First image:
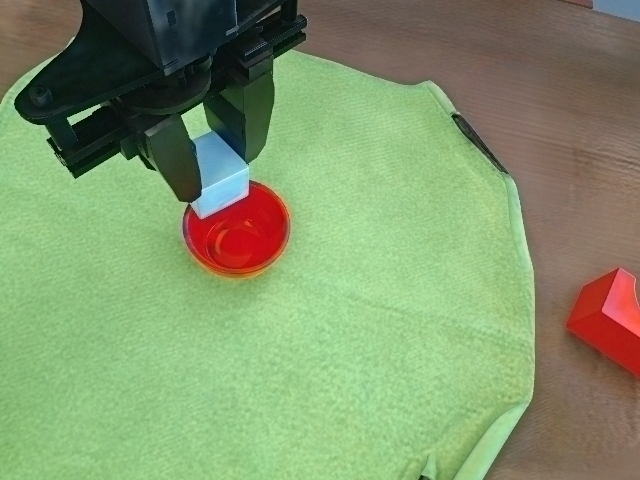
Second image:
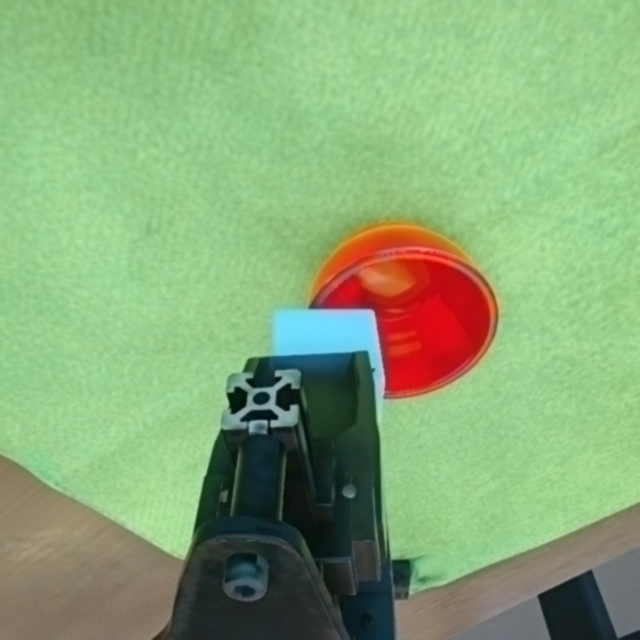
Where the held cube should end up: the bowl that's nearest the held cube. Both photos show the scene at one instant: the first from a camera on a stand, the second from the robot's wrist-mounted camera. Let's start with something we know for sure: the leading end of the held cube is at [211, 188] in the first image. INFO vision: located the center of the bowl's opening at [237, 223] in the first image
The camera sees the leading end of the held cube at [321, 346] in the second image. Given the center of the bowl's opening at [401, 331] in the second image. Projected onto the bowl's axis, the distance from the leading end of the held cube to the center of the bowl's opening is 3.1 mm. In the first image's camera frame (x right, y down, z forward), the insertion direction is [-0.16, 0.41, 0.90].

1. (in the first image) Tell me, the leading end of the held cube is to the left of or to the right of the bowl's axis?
left

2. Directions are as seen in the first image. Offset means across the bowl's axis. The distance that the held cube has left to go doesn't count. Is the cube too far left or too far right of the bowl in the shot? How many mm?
Left, 10.7 mm

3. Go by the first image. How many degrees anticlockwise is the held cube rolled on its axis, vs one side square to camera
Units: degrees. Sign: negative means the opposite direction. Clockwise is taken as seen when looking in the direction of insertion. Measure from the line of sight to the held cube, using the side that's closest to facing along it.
24

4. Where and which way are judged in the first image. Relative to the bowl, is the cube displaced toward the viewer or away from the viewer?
Away from the viewer

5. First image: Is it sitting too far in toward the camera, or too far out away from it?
Too far out away from it
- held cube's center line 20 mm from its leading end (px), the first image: [208, 163]
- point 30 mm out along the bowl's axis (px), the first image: [238, 189]
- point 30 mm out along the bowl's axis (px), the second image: [421, 425]
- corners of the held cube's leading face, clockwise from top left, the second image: [272, 307], [374, 307], [365, 381], [272, 382]
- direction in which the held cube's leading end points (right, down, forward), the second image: [-0.05, -0.66, 0.75]
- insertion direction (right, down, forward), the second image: [-0.06, -0.65, 0.76]
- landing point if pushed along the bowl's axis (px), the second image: [320, 337]
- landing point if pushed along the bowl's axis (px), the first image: [212, 192]
